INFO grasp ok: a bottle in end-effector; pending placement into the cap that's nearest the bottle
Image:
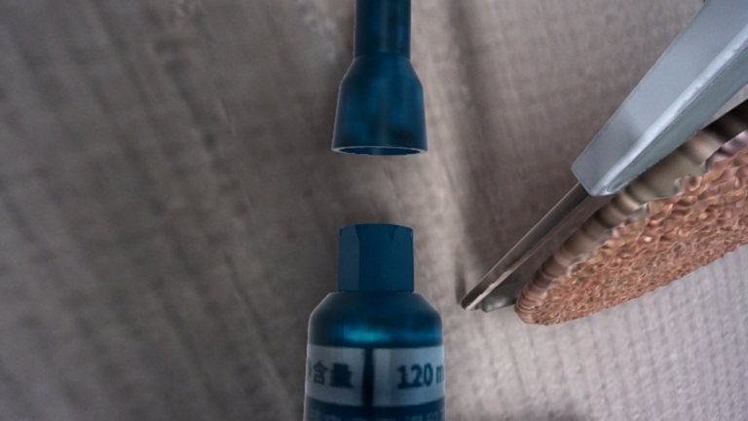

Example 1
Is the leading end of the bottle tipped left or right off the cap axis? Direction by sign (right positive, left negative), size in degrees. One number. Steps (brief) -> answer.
Leading end at [376, 231]
50 mm back along its center line: [375, 399]
If it were straight, that would be at [373, 380]
The difference has a component of 2.3 px right
At about 3.19 px/mm, that's 2.3 / 3.19 = 0.7 mm
Its rear end leans asin(0.7 / 50) = 1° that way, so its leading end points left
Answer: -1

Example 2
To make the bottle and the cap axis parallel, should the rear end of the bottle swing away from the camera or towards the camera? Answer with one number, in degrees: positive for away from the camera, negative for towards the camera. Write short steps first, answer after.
If it were straight, the bottle would be seen about 97° from end-on
It's seen about 78° from end-on
Its rear end leans 97 - 78 = 19° towards the camera, so its leading end points away from the camera
Answer: +19

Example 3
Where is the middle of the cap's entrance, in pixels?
[379, 151]

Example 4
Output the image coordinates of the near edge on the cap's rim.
[379, 147]

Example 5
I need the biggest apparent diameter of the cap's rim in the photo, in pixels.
81

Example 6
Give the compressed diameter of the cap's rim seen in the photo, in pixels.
8

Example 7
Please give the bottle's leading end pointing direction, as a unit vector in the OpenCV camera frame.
[0.01, -0.97, 0.25]

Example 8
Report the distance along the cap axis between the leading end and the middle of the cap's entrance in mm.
25.9 mm

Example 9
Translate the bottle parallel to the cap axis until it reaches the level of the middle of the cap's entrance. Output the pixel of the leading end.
[378, 151]
